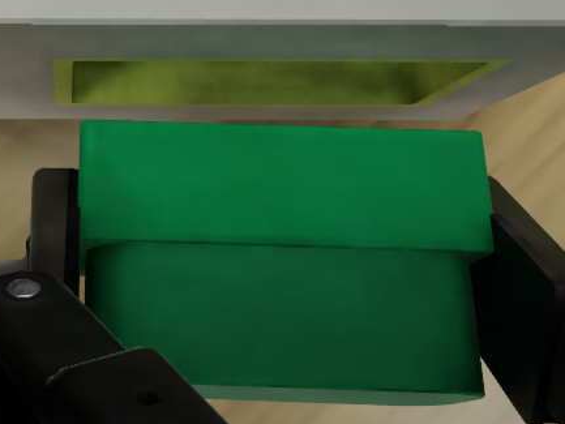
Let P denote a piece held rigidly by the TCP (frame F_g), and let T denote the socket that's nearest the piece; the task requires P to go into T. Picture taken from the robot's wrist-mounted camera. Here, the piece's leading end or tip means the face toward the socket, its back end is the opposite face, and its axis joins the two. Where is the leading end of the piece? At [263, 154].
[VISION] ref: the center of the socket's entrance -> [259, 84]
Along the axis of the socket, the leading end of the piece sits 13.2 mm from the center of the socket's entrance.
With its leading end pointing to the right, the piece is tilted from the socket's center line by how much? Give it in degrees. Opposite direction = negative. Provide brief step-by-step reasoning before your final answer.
Leading end at [263, 154]
30 mm back along its center line: [271, 335]
If it were straight, that would be at [270, 336]
The difference has a component of 0.5 px to the right
At about 6.32 px/mm, that's 0.5 / 6.32 = 0.1 mm
Its back end leans asin(0.1 / 30) = 0° that way
=> 0

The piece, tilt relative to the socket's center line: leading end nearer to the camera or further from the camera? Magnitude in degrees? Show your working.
If it were straight, the piece would be seen about 82° from end-on
It's seen about 72° from end-on
Its back end leans 82 - 72 = 10° nearer to the camera, so its leading end points further from the camera
=> 10° further

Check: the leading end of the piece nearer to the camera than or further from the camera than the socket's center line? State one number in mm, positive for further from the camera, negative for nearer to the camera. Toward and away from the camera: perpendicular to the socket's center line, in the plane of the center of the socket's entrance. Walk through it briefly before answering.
Leading end at [263, 154], socket at [259, 84]
Gap along the axis ≈ 13.2 mm
Pushed straight in, it lands at [259, 79]
Its miss has a component of 5.4 px nearer to the camera
Scale that way ≈ 1.2 px/mm
Offset = 5.4 / 1.2 = 4.5 mm
=> -4.5

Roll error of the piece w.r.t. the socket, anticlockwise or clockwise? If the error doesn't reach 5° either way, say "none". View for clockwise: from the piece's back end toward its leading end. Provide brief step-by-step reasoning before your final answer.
Across its leading end, its midline runs from [79, 149] to [448, 160]
Matched to the socket, that would run from [79, 148] to [447, 160]
So it's rolled about 1° anticlockwise
=> none

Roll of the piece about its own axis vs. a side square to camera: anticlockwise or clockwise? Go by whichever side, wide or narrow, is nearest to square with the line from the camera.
clockwise
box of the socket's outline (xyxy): [71, 60, 490, 104]
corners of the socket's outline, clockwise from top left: [72, 60], [490, 62], [413, 104], [71, 103]
